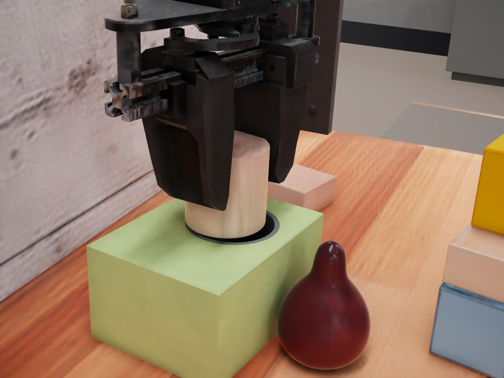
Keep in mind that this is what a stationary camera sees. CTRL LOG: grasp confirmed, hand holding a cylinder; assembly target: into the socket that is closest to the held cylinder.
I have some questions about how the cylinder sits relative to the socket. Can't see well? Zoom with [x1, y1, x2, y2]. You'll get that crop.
[130, 90, 320, 280]
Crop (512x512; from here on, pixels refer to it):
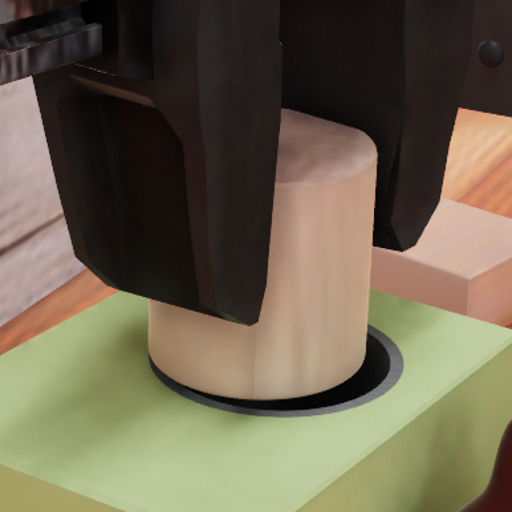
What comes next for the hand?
Move the cylinder 3 mm to the right. Then slide it straight in.
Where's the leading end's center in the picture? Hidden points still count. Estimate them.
(256, 352)
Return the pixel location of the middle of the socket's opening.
(276, 357)
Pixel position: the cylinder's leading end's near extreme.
(254, 402)
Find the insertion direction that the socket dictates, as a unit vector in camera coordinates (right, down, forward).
[-0.05, 0.92, 0.40]
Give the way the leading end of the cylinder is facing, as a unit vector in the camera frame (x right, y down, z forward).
[-0.05, 0.92, 0.40]
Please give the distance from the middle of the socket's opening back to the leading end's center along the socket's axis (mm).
1
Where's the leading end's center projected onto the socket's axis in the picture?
(276, 351)
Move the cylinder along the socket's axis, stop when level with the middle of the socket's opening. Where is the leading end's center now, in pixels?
(256, 357)
